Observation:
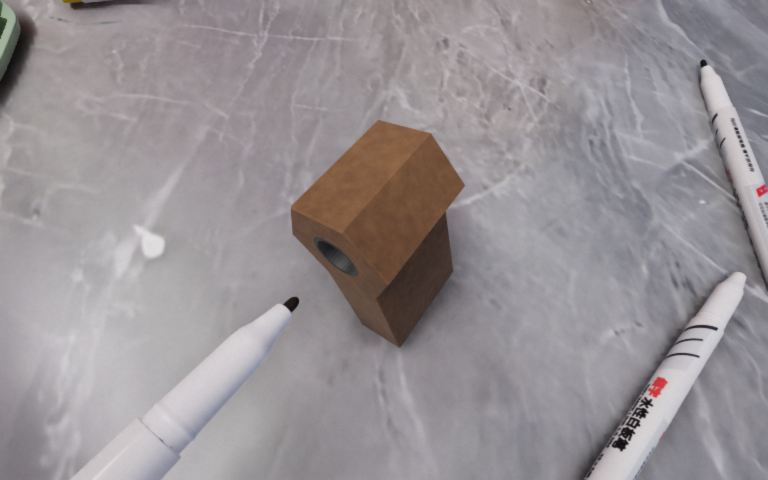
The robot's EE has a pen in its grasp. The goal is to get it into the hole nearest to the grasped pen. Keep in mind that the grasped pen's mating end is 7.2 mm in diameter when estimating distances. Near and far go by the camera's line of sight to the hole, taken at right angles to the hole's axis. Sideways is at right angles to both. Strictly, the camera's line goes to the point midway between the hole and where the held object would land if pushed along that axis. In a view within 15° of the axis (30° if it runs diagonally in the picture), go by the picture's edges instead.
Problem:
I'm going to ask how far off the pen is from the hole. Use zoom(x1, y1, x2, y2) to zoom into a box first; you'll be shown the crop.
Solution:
zoom(160, 190, 380, 410)
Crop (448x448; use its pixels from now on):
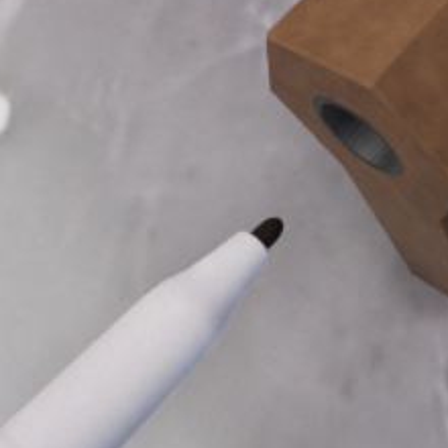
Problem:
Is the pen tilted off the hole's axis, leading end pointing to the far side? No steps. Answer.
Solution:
Yes
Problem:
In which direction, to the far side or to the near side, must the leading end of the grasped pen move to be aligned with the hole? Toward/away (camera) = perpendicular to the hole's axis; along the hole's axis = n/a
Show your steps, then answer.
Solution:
Leading end at [280, 219], hole at [357, 137]
Gap along the axis ≈ 13.1 mm
Pushed straight in, it lands at [359, 129]
Its miss has a component of 6.9 px to the near side
Scale that way ≈ 2.5 px/mm
Offset = 6.9 / 2.5 = 2.8 mm
Answer: Far side
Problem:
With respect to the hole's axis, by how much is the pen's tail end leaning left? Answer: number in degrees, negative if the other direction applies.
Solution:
+3
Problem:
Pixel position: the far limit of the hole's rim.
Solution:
[349, 146]
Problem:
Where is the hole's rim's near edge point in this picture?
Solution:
[367, 126]
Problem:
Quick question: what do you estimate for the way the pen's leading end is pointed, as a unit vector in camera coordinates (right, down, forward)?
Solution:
[0.55, -0.60, 0.58]
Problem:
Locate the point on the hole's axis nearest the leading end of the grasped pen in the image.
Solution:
[280, 224]
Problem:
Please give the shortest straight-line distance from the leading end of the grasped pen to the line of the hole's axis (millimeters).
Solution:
2.8 mm
